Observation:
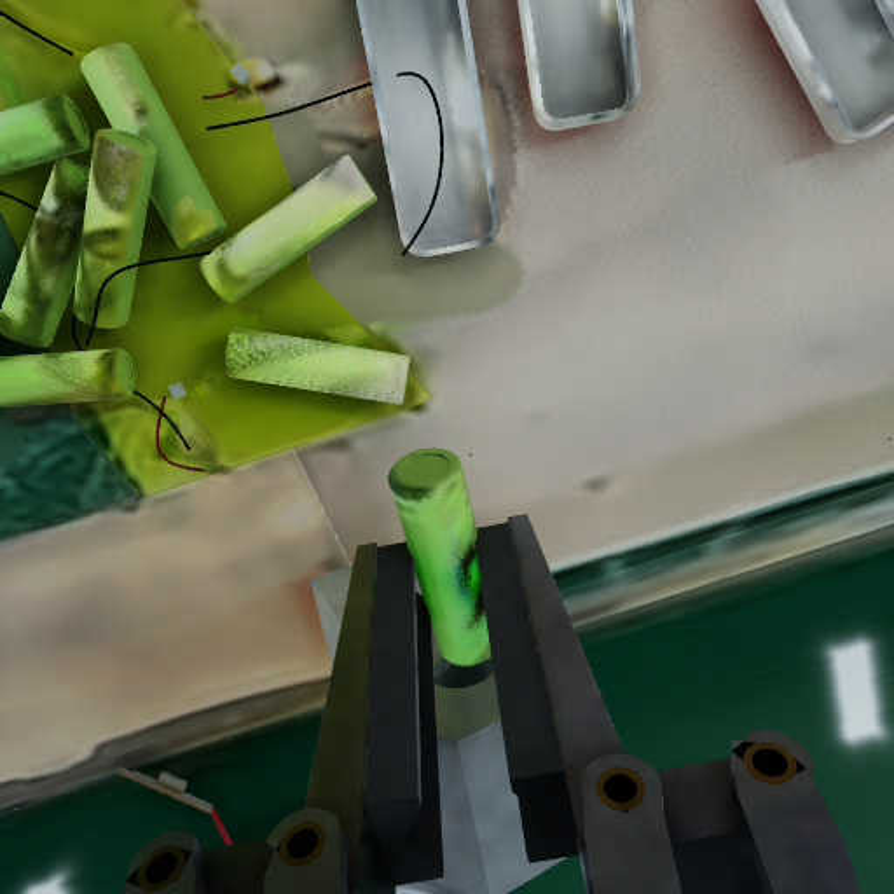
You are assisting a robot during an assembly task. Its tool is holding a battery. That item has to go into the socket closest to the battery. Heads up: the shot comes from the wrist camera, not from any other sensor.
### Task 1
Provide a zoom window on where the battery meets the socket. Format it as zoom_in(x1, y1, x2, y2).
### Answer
zoom_in(280, 290, 690, 700)
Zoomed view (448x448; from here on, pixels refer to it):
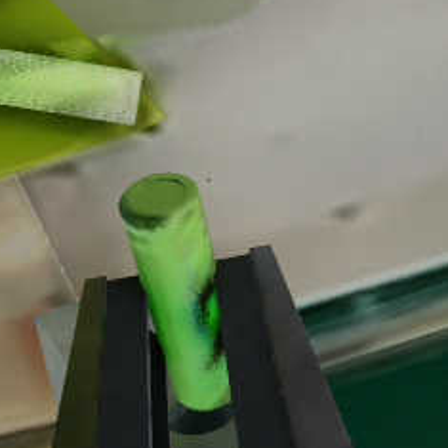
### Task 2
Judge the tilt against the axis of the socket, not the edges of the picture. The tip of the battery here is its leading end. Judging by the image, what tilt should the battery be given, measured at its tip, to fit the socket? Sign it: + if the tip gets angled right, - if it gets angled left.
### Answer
-2°
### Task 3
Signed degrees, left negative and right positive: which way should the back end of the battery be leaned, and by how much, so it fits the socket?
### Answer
+2°
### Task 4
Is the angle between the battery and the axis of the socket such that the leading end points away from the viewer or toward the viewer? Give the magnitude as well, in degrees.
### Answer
away, 21°
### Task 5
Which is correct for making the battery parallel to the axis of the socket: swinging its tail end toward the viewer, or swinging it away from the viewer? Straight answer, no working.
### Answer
away
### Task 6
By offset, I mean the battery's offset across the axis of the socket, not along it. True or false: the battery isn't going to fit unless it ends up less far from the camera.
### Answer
True
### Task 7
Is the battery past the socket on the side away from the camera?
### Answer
Yes
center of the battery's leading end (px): (207, 384)
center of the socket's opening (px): (200, 413)
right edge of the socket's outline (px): (236, 406)
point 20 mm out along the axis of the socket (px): (182, 327)
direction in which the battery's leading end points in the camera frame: [0.19, 0.79, 0.58]
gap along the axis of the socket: 4 mm
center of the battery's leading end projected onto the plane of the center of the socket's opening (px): (210, 400)
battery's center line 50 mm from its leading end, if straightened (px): (162, 161)
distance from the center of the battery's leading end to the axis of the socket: 5 mm
